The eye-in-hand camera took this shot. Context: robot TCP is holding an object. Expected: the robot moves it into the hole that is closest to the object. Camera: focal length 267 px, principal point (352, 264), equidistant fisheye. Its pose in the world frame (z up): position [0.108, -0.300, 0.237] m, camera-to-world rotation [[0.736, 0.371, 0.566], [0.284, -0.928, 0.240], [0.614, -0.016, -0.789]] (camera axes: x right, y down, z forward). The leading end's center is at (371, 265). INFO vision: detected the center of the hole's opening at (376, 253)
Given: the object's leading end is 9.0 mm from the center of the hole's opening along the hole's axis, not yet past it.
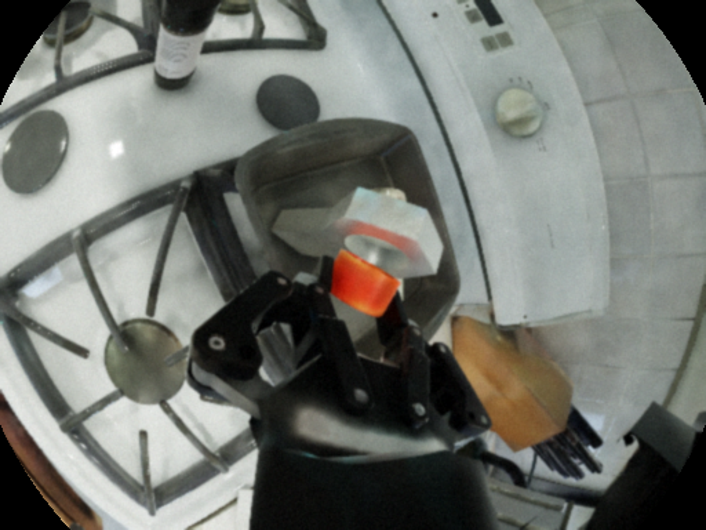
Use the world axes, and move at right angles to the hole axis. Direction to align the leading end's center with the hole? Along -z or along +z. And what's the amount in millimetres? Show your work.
Move right ≈ 0.2 mm, along [0.78, -0.09, 0.62]
Move to the far side ≈ 0.5 mm, along [0.61, -0.07, -0.79]
z: 0.2 × 0.62 + 0.5 × -0.79 = -0.3 mm
So: 0.3 mm -z
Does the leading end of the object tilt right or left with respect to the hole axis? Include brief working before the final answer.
Leading end at (371, 265)
20 mm back along its center line: (355, 293)
If it were straight, that would be at (360, 294)
The difference has a component of 4.6 px left
At about 1.62 px/mm, that's 4.6 / 1.62 = 2.8 mm
Its tail end leans asin(2.8 / 20) = 8° that way, so its leading end points right
So: right
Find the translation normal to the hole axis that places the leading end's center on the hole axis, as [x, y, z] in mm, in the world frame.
[0.5, -0.1, -0.3]
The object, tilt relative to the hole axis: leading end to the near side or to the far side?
near side
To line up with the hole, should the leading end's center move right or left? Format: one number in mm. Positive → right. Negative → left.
+0.2
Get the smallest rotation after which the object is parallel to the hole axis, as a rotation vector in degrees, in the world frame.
[-22, 2, -7]
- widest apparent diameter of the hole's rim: 69 px
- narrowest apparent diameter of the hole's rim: 26 px
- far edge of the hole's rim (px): (372, 263)
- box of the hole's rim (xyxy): [344, 234, 409, 269]
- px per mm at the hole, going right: 1.6
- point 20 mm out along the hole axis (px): (365, 281)
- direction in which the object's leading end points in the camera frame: [0.49, -0.87, -0.07]
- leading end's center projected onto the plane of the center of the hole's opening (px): (376, 252)
